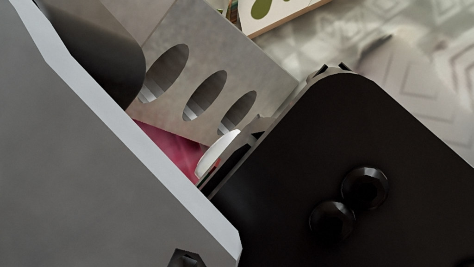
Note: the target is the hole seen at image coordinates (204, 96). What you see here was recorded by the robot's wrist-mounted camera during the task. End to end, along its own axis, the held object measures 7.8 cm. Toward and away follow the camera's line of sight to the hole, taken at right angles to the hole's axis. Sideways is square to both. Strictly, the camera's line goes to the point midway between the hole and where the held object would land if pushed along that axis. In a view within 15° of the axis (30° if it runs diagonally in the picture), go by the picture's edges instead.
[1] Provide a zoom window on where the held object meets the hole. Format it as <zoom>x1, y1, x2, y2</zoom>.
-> <zoom>100, 20, 260, 180</zoom>
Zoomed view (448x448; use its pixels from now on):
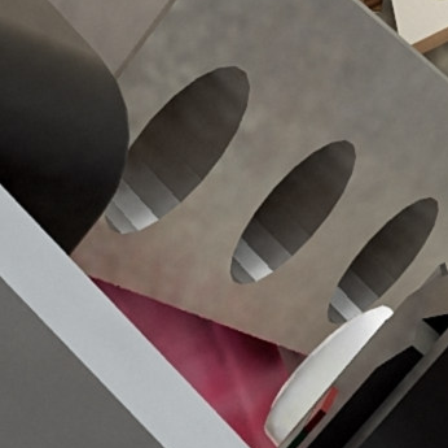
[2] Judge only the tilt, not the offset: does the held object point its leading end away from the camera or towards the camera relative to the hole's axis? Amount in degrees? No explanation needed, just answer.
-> Towards, 10°
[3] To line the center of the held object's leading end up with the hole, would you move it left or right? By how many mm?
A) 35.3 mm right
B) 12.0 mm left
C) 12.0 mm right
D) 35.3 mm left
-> C
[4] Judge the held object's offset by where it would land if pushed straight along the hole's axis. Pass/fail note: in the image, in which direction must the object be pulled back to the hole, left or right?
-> Right
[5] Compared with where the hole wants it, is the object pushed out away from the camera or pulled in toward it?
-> Pushed out
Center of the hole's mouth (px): (293, 213)
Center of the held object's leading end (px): (321, 364)
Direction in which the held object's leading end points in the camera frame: [-0.63, -0.68, 0.37]
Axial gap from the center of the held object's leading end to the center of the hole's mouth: 18.5 mm
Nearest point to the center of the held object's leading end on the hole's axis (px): (368, 289)
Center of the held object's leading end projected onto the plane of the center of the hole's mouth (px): (249, 286)
